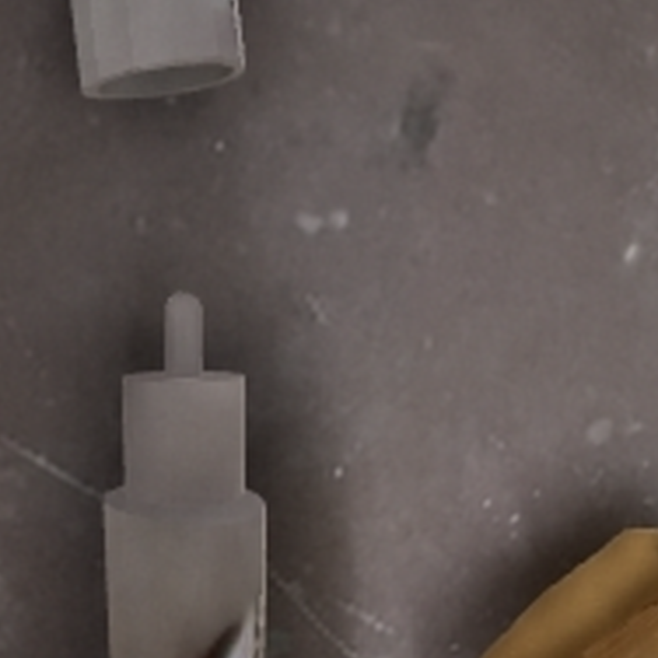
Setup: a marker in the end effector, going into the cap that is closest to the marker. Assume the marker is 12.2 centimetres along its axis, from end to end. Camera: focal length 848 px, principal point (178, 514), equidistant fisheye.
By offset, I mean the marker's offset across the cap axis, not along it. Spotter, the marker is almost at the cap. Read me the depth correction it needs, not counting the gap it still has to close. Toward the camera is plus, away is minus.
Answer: -2.9 mm
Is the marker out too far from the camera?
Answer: No
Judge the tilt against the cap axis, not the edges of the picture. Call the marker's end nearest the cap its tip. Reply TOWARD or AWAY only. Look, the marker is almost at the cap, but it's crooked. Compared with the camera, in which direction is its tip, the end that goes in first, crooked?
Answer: AWAY
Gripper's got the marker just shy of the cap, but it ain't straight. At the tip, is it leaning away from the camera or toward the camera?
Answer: Away
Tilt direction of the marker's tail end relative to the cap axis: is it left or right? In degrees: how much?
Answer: left, 5°
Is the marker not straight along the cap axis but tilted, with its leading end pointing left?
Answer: no
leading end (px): (182, 291)
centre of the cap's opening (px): (163, 80)
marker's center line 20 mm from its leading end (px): (185, 510)
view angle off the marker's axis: 89°
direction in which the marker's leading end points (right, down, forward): [-0.01, -0.97, -0.25]
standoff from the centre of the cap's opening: 19.8 mm
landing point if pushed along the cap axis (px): (158, 74)
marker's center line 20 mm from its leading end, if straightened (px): (205, 504)
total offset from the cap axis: 2.9 mm
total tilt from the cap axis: 7°
